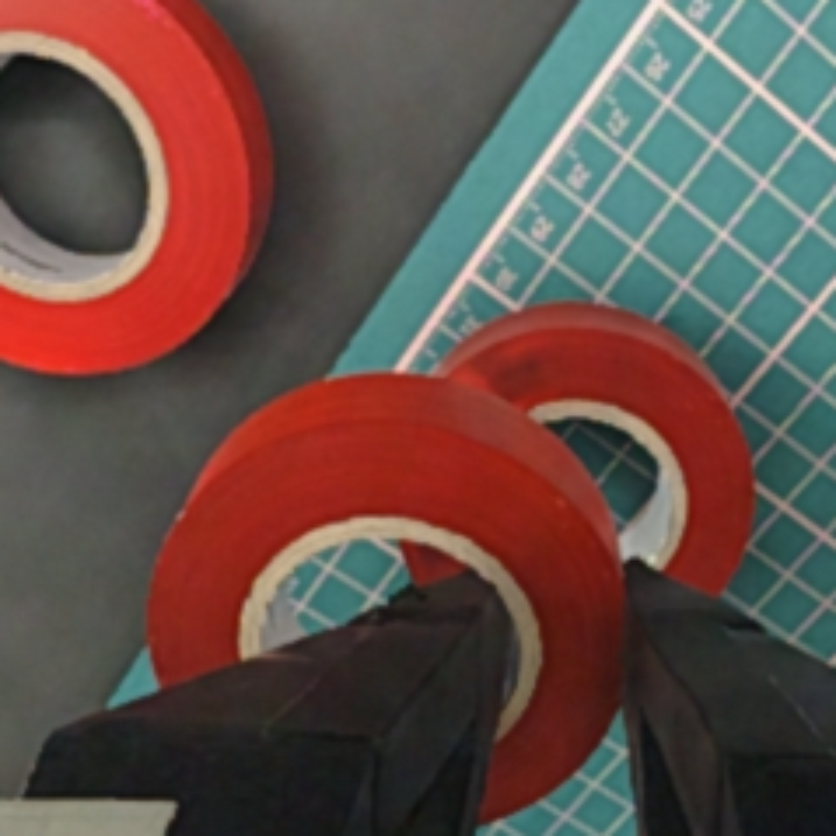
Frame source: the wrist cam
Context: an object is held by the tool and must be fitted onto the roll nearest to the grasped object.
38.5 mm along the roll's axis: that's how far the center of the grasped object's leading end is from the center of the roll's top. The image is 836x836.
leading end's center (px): [405, 583]
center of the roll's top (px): [572, 511]
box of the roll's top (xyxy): [393, 331, 756, 666]
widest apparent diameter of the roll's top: 365 px
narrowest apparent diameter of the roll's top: 335 px
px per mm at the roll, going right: 6.0
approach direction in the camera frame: [-0.02, -0.50, 0.87]
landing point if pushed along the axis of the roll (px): [428, 475]
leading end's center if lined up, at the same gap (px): [577, 623]
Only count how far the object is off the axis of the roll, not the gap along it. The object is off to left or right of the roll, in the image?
Left
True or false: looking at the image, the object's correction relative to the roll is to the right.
True
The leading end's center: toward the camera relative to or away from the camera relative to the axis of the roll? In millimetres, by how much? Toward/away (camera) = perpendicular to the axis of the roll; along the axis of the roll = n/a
toward, 4.1 mm
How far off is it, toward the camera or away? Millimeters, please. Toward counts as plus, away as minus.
+4.1 mm
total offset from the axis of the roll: 24.4 mm
